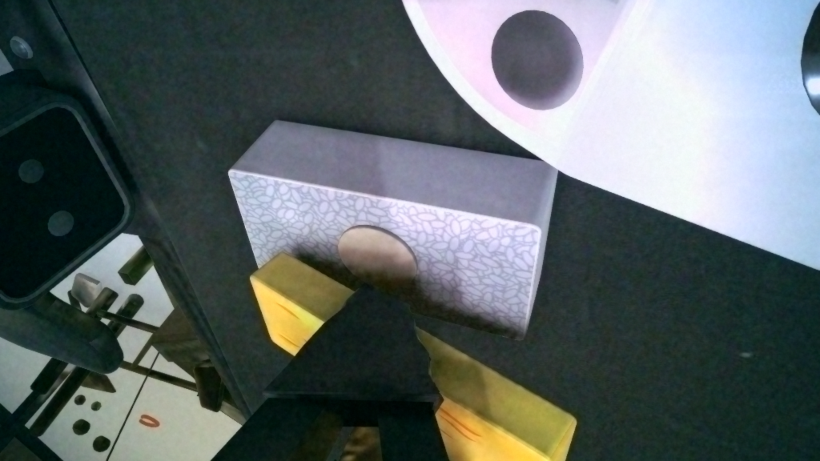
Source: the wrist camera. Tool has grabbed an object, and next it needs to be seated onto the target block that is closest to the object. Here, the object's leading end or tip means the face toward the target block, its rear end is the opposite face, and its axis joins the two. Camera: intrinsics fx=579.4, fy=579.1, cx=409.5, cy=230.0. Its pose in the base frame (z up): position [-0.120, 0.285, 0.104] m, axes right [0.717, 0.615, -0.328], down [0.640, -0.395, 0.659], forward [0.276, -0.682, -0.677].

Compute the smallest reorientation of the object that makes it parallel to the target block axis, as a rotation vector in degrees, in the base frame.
[-12, 12, 0]
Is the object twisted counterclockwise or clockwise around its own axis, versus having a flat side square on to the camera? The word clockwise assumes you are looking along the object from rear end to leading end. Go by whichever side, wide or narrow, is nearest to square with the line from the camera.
Counterclockwise
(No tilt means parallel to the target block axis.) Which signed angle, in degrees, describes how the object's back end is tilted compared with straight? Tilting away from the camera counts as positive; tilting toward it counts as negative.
+6°
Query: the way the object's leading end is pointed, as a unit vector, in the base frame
[0.21, 0.20, -0.96]
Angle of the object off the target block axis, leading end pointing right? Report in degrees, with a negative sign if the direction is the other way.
+16
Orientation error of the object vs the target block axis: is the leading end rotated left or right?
Right
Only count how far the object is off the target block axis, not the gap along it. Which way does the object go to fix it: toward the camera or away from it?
Toward the camera, 9.8 mm.
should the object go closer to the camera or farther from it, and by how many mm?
closer to the camera, 9.8 mm
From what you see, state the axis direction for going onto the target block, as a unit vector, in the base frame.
[0.00, 0.00, -1.00]
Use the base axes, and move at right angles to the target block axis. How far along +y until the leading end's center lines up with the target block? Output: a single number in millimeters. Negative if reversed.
+2.3
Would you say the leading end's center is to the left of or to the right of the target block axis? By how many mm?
16.1 mm right
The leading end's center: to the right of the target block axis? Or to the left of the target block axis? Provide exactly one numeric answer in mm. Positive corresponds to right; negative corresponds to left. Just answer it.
+16.1
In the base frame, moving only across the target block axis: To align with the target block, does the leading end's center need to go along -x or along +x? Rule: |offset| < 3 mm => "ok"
-x
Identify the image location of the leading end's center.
(412, 354)
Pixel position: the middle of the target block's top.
(376, 260)
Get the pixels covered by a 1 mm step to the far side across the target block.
2.8
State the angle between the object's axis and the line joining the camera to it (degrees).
64
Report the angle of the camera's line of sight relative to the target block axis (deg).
52
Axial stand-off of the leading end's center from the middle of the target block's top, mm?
11.9 mm
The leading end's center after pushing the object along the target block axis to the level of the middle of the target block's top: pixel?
(428, 313)
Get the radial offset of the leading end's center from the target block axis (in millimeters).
18.8
